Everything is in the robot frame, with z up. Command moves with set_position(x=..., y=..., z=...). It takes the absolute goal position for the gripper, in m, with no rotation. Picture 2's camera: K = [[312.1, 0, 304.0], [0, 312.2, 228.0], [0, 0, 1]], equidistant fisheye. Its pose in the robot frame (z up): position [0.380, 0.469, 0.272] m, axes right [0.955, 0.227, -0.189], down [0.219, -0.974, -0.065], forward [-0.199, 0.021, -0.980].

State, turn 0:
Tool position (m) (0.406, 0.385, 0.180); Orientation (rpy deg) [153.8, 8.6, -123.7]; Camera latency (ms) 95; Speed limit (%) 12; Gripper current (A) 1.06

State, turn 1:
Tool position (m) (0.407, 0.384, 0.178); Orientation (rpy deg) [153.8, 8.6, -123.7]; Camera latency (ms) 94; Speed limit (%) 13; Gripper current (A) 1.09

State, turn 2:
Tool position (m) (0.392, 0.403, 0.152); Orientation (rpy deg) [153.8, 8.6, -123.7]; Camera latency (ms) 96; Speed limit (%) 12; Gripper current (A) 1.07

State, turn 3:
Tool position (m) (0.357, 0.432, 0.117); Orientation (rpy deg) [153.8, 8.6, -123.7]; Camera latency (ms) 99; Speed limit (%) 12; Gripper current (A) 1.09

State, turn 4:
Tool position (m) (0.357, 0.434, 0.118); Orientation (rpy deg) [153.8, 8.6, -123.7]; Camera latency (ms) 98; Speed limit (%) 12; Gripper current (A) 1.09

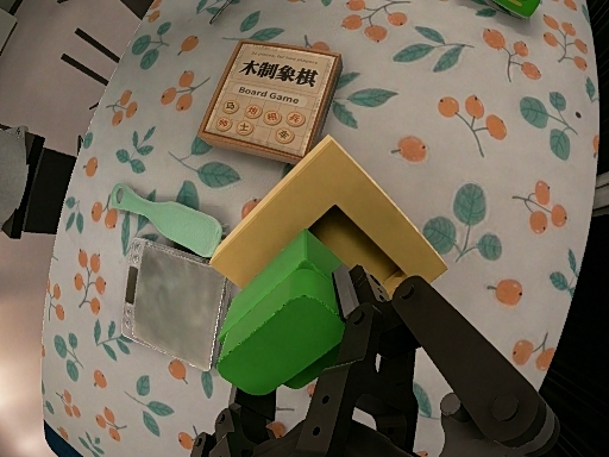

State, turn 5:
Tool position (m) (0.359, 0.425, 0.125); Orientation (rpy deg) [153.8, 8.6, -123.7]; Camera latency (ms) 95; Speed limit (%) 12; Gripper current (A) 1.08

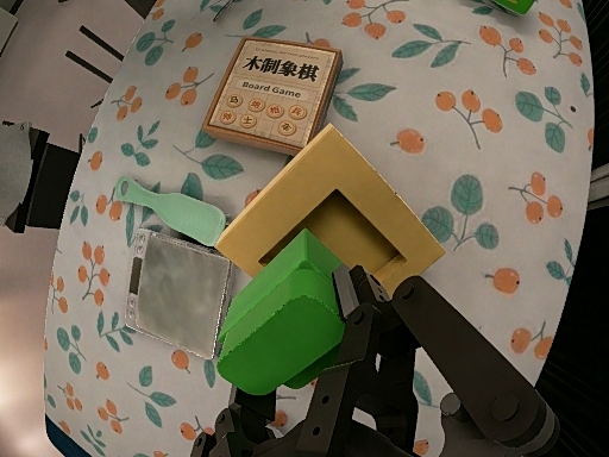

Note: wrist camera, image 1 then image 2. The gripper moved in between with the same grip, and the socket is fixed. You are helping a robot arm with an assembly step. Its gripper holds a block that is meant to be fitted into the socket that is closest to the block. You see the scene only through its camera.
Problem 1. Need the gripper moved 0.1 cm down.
set_position(x=0.359, y=0.425, z=0.124)
